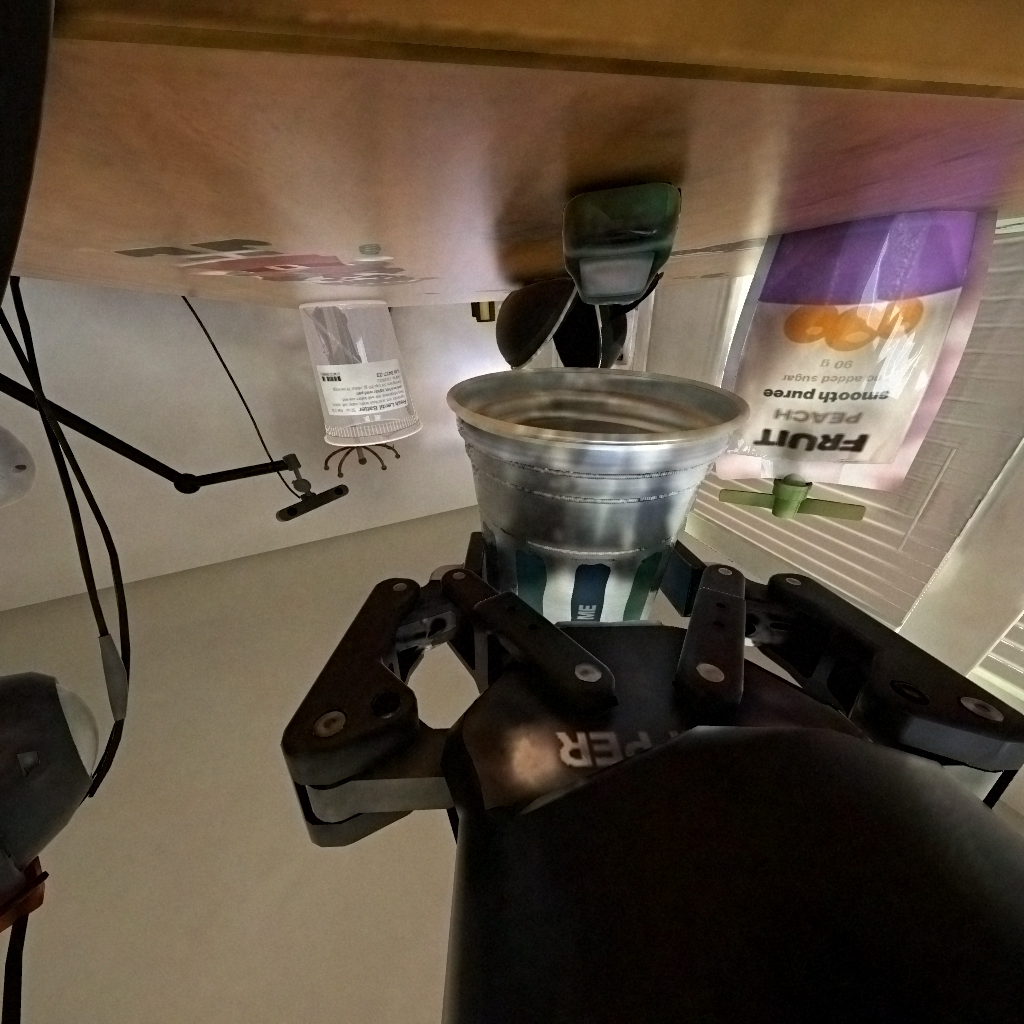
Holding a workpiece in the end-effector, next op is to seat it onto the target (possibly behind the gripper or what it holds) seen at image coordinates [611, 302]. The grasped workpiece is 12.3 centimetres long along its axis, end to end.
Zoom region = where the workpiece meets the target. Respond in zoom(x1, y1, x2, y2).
zoom(240, 150, 780, 690)
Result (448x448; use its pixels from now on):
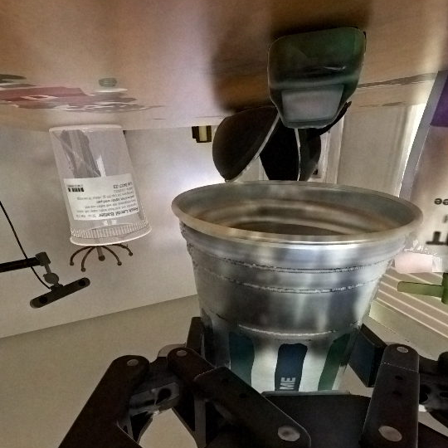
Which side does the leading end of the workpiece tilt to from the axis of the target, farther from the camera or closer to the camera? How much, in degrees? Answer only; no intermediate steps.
1.3° closer
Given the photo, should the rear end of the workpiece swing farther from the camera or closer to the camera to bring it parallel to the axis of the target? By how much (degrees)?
1.3° closer
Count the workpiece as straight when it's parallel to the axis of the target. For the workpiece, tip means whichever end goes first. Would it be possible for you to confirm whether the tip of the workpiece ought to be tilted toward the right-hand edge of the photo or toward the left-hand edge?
It ought to be tilted toward the left-hand edge.
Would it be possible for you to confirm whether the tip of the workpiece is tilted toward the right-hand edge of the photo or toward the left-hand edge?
It is tilted toward the right-hand edge.
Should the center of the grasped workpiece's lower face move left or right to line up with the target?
right
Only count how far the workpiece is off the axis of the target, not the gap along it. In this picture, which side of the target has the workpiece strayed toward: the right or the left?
It has strayed toward the left.
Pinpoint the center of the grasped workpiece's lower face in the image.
(289, 198)
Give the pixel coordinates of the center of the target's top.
(308, 126)
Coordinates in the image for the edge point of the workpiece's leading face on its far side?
(292, 179)
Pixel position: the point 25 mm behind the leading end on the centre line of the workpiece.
(283, 255)
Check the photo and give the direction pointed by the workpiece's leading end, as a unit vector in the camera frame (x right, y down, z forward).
[0.00, -0.86, -0.51]
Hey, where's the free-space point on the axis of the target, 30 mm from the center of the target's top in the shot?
(302, 210)
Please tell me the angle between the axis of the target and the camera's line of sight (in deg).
89.1
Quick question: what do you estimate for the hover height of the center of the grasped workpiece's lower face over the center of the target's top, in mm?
25
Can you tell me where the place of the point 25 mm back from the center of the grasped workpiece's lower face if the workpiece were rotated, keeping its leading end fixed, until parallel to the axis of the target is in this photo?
(286, 256)
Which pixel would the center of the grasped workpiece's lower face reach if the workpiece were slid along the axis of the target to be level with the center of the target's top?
(292, 127)
